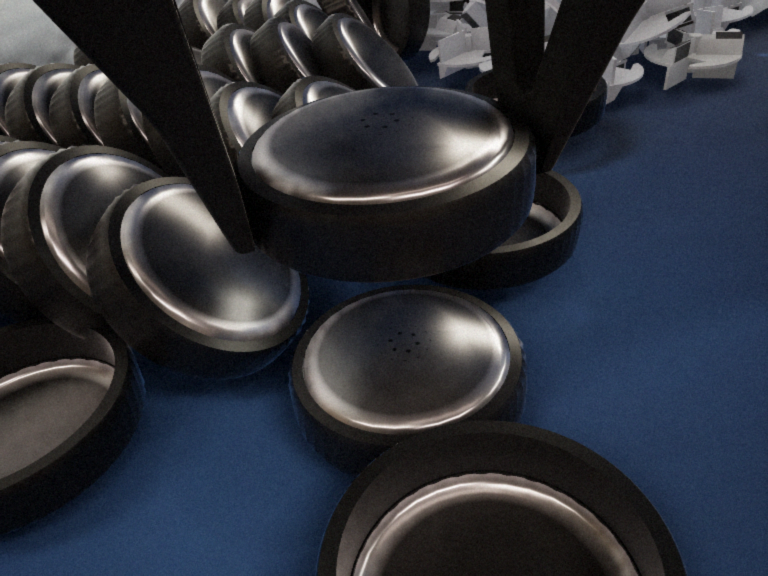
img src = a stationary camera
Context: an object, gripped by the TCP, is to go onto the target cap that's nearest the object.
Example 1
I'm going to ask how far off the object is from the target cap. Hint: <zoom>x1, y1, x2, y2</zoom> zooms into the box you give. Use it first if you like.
<zoom>240, 80, 670, 510</zoom>
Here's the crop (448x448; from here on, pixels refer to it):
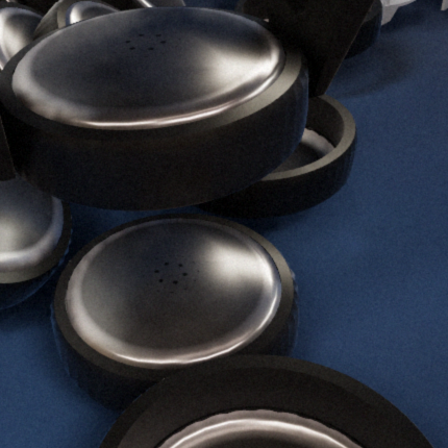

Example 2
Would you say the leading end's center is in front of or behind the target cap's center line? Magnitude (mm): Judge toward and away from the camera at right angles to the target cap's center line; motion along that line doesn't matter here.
Behind, 2 mm

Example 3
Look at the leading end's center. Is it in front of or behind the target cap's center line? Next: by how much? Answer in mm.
Behind, 2 mm

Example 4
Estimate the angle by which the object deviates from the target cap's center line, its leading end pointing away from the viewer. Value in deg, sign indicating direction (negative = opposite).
1
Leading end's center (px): (153, 122)
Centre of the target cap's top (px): (170, 272)
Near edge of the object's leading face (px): (163, 212)
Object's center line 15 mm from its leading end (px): (146, 49)
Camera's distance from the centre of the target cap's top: 14.7 cm
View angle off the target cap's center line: 48 degrees
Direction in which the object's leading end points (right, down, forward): [0.09, 0.78, 0.61]

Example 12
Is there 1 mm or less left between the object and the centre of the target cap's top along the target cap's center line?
No
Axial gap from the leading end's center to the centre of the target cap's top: 38 mm
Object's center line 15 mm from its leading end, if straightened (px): (145, 48)
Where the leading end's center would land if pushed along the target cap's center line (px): (169, 267)
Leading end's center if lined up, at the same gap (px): (155, 127)
